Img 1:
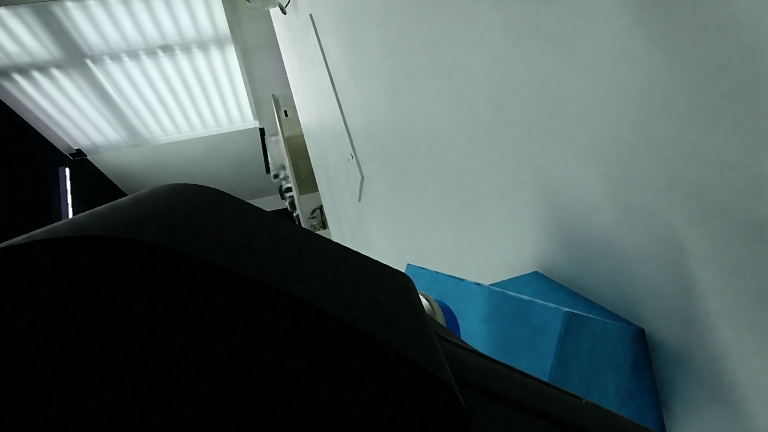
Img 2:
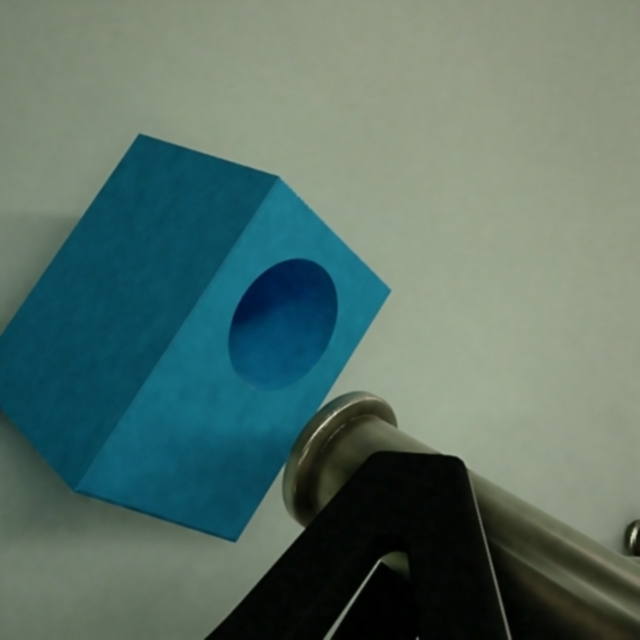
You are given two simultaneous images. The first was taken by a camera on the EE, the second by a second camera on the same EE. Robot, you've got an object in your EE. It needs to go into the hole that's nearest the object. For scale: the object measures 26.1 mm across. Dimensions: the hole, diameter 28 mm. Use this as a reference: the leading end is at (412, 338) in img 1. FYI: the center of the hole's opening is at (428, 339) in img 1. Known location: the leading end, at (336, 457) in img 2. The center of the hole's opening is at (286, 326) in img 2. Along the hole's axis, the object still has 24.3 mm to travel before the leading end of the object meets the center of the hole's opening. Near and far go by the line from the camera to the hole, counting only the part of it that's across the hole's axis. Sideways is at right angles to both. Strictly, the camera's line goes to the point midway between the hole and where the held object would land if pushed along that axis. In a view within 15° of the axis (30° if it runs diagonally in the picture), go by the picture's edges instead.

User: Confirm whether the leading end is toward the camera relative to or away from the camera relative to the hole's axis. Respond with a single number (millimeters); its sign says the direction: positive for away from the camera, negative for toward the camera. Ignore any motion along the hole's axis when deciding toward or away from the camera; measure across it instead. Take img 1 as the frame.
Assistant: -17
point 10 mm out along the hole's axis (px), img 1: (407, 337)
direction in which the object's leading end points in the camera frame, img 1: [0.75, 0.27, 0.60]
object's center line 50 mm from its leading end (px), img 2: (601, 629)
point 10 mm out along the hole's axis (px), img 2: (319, 343)
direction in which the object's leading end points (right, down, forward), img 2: [-0.67, -0.32, 0.67]
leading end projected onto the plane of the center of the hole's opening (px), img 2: (254, 401)
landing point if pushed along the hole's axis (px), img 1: (467, 345)

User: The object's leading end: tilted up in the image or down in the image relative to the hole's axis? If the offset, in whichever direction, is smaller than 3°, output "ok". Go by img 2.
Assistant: ok

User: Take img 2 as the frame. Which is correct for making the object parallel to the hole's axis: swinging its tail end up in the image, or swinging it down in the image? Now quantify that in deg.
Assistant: down, 1°

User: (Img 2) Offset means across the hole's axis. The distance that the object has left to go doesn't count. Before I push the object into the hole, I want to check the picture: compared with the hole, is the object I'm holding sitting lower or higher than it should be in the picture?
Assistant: lower

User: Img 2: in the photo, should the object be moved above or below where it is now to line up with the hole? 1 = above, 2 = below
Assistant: 1
